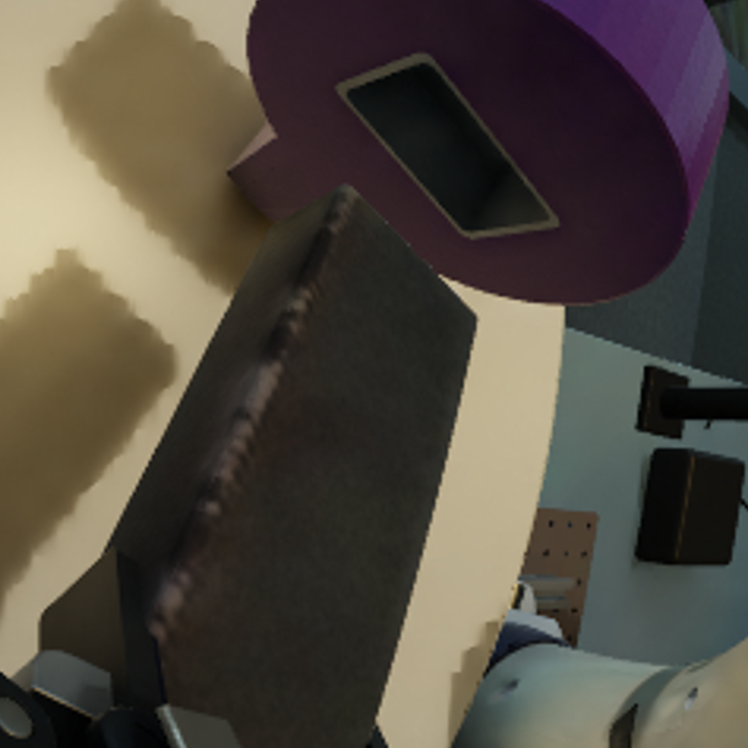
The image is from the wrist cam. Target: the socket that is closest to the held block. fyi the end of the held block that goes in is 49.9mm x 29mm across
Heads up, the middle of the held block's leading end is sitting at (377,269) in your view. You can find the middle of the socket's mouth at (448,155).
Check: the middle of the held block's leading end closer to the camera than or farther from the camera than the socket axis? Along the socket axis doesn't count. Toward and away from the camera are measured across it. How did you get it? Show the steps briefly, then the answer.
Leading end at (377,269), socket at (448,155)
Gap along the axis ≈ 36.8 mm
Pushed straight in, it lands at (446,161)
Its miss has a component of 6.1 px farther from the camera
Scale that way ≈ 2.14 px/mm
Offset = 6.1 / 2.14 = 2.9 mm
=> Farther

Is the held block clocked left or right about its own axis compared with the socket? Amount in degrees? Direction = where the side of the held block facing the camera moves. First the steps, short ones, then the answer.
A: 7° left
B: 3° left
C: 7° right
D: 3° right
Across its leading end, its midline runs from (307,201) to (441,329)
Matched to the socket, that would run from (311,199) to (436,330)
So it's rolled about 3° left
=> B

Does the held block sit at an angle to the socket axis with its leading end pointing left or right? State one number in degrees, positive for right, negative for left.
-9

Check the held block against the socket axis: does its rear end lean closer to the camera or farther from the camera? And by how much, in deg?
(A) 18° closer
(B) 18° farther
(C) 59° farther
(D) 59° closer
A

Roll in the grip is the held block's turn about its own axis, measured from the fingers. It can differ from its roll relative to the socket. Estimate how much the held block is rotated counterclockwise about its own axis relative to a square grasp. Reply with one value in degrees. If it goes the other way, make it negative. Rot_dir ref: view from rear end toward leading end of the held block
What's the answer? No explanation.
+2

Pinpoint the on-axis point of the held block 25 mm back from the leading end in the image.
(347,347)

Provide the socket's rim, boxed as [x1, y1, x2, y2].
[341, 60, 557, 232]

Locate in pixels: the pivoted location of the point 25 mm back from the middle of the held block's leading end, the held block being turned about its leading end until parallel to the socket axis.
(322,351)

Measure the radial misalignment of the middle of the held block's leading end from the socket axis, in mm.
2.9
